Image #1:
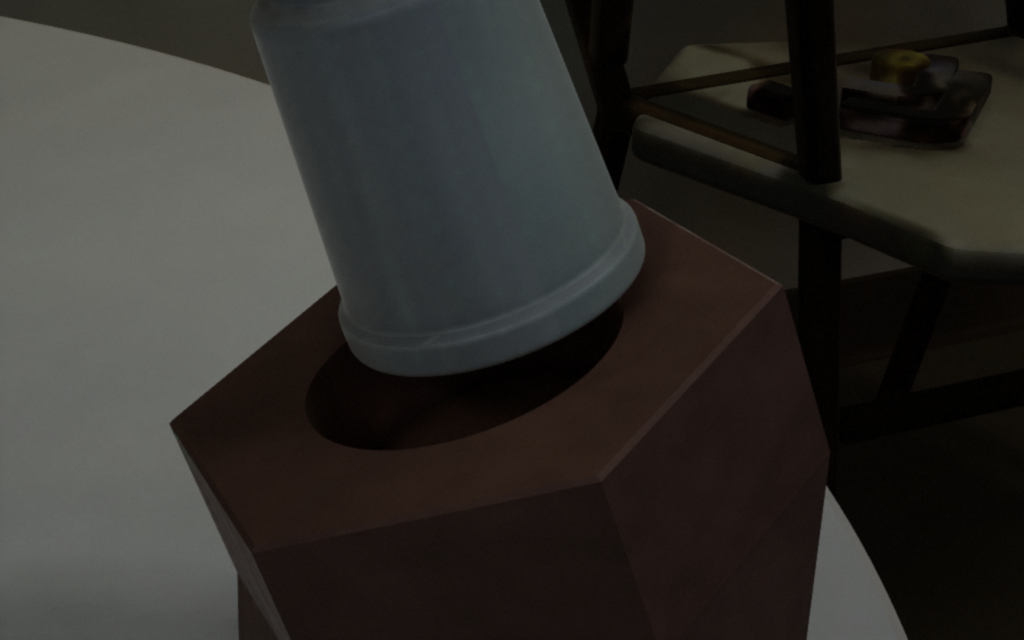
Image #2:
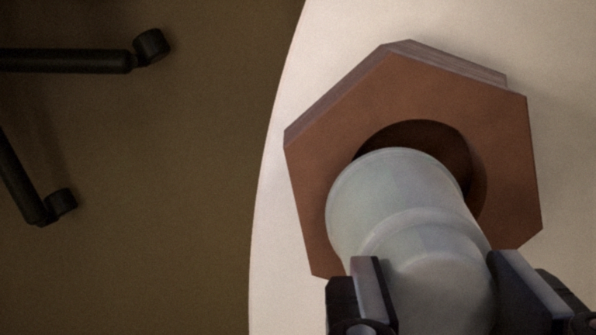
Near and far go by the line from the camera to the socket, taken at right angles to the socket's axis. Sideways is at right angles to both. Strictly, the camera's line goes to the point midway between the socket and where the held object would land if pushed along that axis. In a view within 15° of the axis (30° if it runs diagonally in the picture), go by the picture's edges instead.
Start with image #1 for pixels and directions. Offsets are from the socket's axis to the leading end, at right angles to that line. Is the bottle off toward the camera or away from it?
away
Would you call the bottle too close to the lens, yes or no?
No
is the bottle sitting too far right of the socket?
yes
